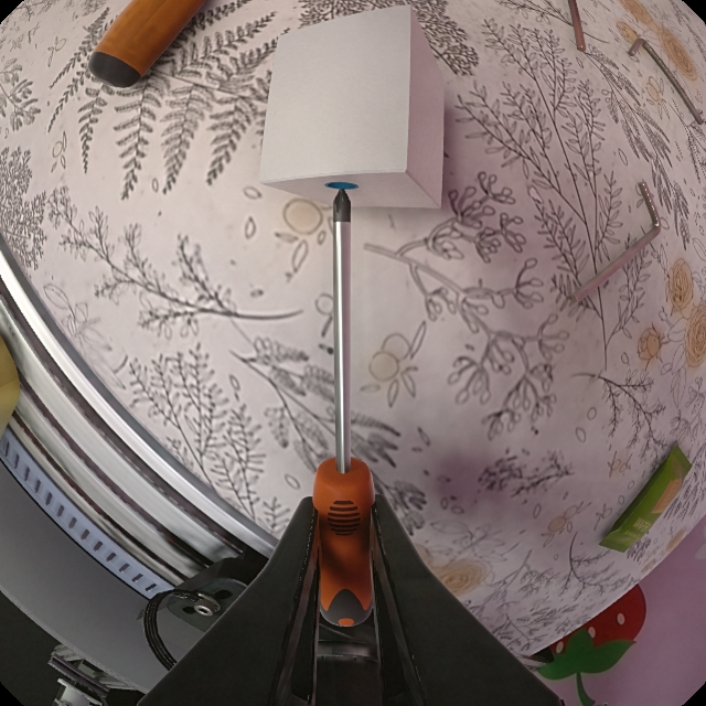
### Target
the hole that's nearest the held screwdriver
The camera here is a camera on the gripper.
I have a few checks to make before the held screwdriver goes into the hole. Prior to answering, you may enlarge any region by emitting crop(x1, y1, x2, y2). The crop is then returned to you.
crop(260, 120, 430, 290)
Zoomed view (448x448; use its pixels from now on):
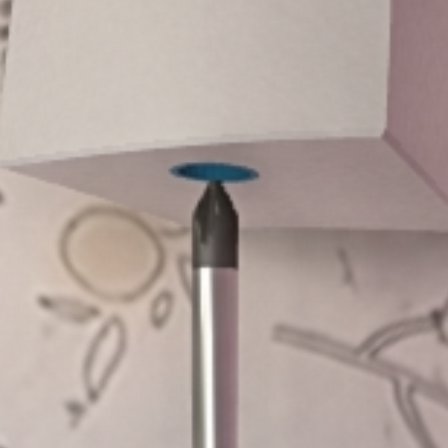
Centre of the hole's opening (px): (214, 173)
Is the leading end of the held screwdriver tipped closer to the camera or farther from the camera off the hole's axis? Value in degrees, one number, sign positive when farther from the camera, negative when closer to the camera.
-2
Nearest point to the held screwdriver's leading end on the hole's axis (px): (213, 188)
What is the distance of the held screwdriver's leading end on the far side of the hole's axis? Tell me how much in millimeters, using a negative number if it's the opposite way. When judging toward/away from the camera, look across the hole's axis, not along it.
-3
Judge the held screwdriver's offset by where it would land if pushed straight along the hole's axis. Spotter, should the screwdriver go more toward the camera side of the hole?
No
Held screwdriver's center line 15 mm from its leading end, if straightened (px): (204, 354)
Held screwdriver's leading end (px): (215, 180)
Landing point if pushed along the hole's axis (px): (216, 164)
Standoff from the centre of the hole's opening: 1 mm
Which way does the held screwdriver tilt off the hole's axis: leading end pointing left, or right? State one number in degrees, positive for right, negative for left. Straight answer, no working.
-3
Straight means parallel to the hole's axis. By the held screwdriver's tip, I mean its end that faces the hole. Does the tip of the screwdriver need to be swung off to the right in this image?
Yes.
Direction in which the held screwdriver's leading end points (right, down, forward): [0.01, -0.95, -0.30]
